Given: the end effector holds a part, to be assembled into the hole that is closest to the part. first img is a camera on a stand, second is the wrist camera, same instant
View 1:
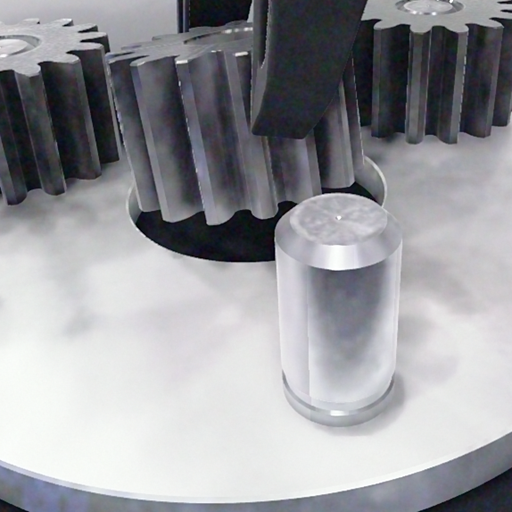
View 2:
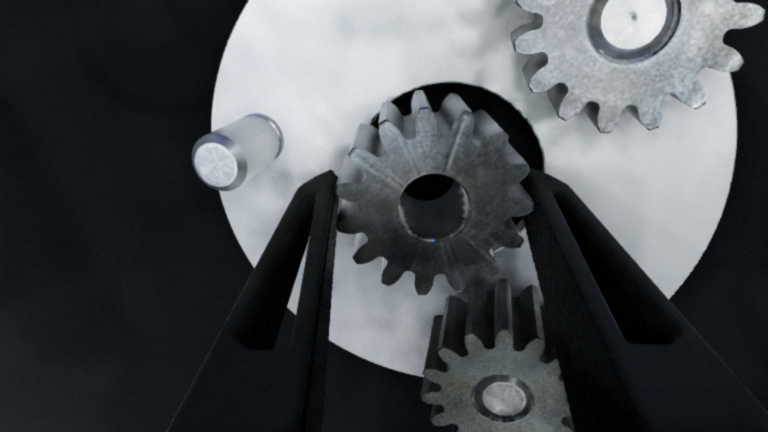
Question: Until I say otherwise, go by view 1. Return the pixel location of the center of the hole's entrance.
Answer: (257, 186)
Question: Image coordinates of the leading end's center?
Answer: (250, 176)
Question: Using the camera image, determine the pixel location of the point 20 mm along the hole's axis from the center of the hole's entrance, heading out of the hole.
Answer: (251, 91)
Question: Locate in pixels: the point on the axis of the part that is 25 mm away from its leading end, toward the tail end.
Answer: (227, 42)
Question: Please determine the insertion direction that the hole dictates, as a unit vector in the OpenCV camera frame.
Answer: [0.03, 0.88, 0.47]
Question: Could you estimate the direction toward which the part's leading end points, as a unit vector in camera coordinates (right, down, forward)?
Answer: [0.13, 0.93, 0.33]
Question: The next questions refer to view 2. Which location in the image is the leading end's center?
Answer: (426, 173)
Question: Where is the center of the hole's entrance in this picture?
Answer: (447, 178)
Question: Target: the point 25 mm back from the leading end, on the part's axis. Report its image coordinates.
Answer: (433, 206)
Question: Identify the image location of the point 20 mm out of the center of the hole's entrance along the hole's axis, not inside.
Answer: (439, 205)
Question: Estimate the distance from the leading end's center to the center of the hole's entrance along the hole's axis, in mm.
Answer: 5.3 mm
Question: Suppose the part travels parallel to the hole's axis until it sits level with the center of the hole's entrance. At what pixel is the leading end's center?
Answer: (428, 166)
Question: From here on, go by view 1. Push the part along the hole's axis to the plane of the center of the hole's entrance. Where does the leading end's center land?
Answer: (252, 201)
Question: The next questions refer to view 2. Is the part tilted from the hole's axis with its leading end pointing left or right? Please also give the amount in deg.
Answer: Left, 9°
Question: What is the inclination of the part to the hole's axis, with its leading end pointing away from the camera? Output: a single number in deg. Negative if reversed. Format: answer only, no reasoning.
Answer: +5
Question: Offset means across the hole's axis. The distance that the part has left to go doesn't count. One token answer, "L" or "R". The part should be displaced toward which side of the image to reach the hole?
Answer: R
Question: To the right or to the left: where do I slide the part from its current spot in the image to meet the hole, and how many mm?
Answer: To the right, 5.6 mm
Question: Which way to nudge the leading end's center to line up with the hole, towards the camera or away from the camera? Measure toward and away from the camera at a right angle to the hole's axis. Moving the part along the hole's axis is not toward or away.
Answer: Away
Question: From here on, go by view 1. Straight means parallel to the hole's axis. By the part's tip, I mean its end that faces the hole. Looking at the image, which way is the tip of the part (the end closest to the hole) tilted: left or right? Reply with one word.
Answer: right
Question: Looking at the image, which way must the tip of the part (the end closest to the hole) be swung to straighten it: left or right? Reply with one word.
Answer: left
